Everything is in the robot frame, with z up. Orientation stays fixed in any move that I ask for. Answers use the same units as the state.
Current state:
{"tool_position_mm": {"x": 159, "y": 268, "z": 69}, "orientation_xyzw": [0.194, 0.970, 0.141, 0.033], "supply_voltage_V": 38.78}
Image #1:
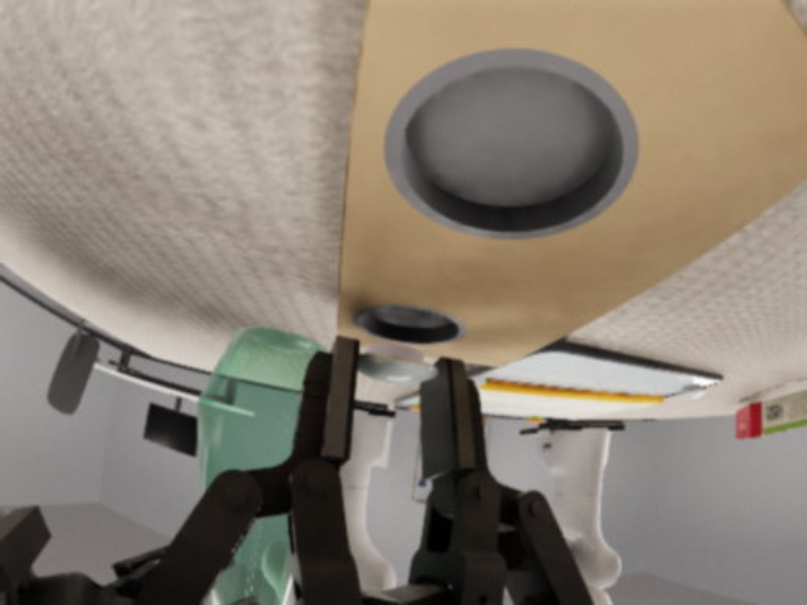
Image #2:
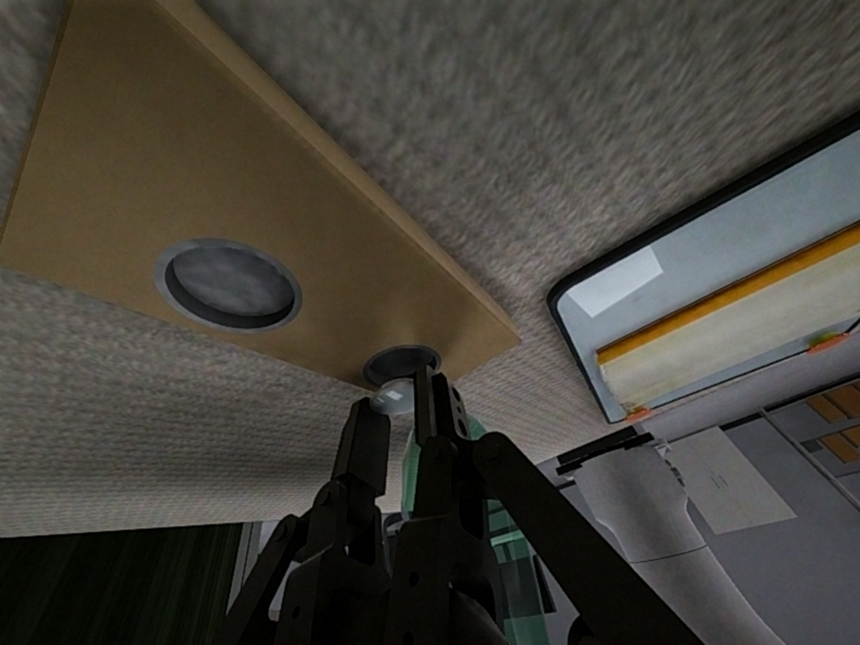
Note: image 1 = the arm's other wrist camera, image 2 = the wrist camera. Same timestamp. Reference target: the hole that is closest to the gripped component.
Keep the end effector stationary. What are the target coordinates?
{"x": 159, "y": 268, "z": 69}
